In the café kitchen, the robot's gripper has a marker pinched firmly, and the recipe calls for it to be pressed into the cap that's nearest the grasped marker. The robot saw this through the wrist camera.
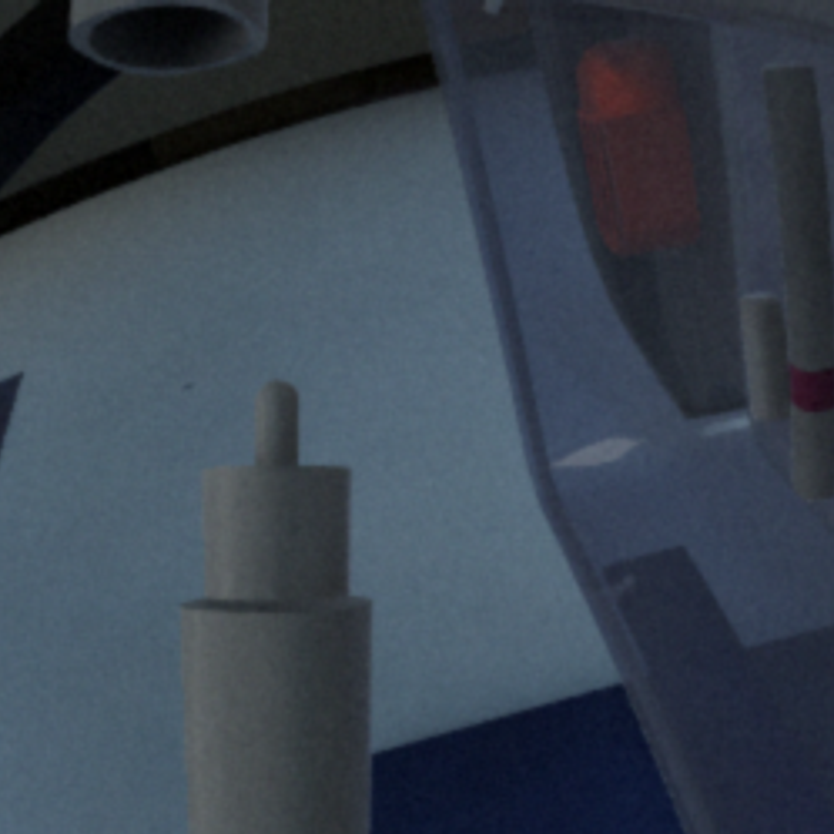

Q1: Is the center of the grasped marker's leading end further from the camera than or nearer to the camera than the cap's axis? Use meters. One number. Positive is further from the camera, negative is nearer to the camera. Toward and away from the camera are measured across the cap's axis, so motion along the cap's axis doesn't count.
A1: 0.0014

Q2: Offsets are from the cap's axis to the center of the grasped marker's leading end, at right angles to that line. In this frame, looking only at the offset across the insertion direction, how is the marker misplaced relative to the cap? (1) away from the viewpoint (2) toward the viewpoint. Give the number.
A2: 1

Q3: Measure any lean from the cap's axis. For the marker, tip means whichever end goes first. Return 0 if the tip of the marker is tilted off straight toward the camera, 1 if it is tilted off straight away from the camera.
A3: 1

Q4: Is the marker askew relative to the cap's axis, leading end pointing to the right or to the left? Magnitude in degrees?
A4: right, 1°
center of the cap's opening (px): [168, 39]
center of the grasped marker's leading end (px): [278, 379]
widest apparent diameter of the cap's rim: 161 px
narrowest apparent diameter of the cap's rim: 64 px
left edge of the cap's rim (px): [87, 43]
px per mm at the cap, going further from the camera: 5.8
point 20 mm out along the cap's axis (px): [160, 298]
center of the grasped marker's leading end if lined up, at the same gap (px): [160, 380]
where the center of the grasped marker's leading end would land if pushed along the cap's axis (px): [282, 46]
